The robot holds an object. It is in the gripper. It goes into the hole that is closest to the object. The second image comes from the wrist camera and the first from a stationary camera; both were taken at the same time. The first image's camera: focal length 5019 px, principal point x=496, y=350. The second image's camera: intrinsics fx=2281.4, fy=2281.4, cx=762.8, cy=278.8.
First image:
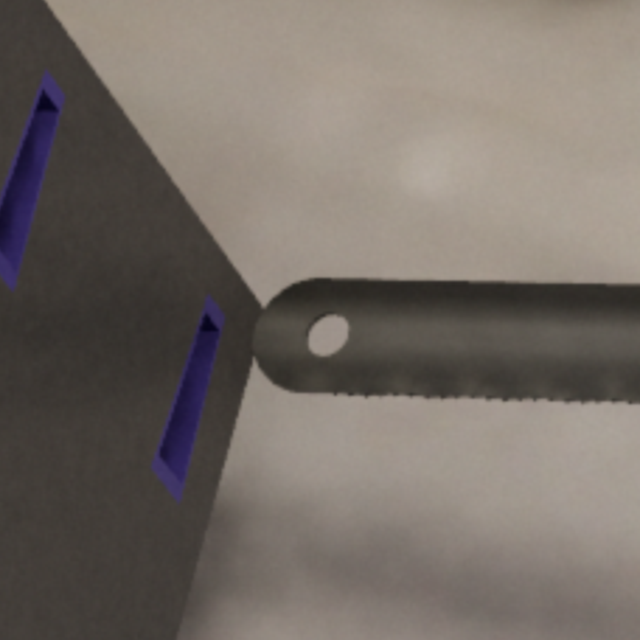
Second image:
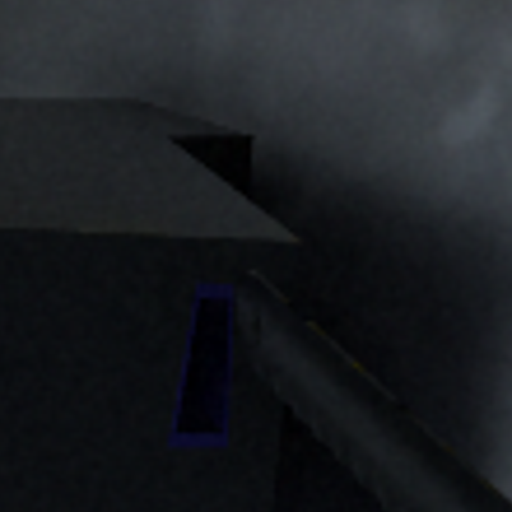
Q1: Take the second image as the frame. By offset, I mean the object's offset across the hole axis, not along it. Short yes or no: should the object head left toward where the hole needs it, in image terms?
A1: Yes

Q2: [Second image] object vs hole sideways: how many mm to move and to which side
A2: 2.6 mm, left

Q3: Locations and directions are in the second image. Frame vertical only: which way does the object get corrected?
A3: Toward the bottom
